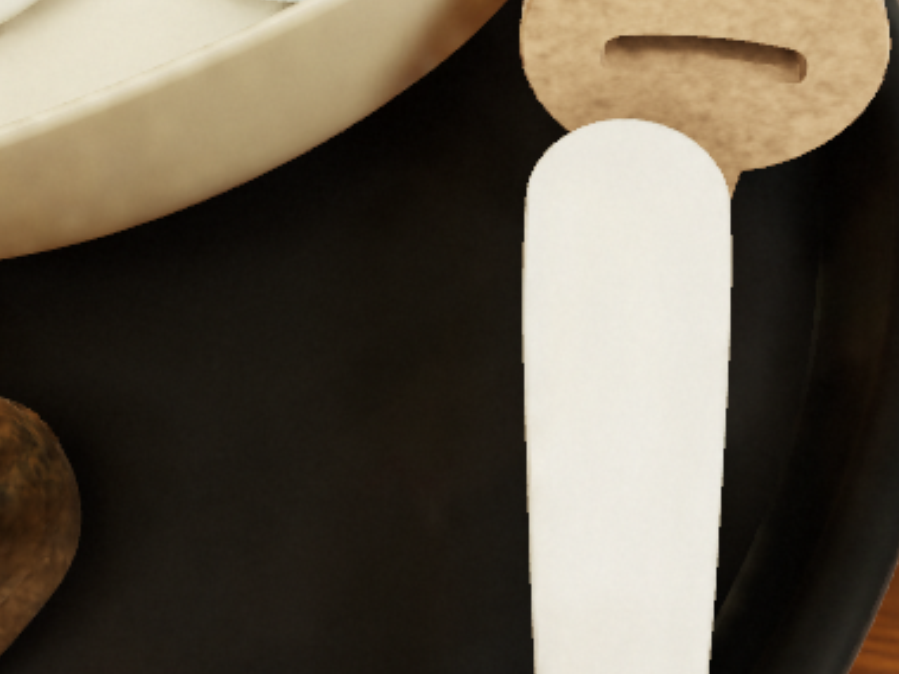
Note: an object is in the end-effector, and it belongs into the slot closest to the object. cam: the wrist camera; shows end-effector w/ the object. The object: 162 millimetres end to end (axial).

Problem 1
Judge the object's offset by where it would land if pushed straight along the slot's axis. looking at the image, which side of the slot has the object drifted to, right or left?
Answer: left
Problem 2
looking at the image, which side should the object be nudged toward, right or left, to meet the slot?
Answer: right
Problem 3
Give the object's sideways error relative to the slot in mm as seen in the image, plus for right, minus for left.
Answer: -9 mm
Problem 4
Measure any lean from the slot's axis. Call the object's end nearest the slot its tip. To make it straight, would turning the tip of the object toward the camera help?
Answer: No
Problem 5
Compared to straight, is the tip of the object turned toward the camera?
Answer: Yes
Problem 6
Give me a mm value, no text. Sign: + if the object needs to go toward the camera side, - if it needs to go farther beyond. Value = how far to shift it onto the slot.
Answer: 5
